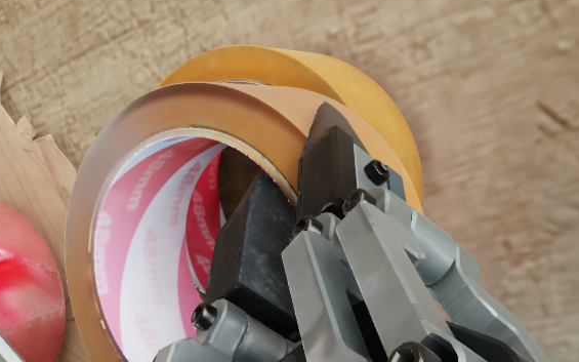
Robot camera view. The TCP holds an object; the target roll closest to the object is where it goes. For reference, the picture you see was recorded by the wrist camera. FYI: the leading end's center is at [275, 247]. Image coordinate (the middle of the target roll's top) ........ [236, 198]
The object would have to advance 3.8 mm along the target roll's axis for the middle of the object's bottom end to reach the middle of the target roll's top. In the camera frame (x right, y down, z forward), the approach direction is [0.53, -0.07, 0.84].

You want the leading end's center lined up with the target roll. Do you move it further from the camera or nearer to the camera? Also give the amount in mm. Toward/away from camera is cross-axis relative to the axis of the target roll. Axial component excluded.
further, 13 mm
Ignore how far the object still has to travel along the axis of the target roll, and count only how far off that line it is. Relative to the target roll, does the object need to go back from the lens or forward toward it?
Back from the lens, 13 mm.
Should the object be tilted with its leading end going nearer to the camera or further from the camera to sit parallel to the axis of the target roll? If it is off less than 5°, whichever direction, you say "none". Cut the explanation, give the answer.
none
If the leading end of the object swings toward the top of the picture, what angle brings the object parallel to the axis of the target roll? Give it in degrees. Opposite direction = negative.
1
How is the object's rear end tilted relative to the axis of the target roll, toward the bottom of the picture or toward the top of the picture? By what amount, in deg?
up, 1°
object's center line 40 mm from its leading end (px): [198, 272]
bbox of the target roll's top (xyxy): [124, 44, 378, 347]
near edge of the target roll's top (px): [371, 155]
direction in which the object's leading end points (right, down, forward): [0.54, -0.06, 0.84]
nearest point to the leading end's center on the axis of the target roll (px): [229, 200]
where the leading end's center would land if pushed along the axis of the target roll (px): [281, 245]
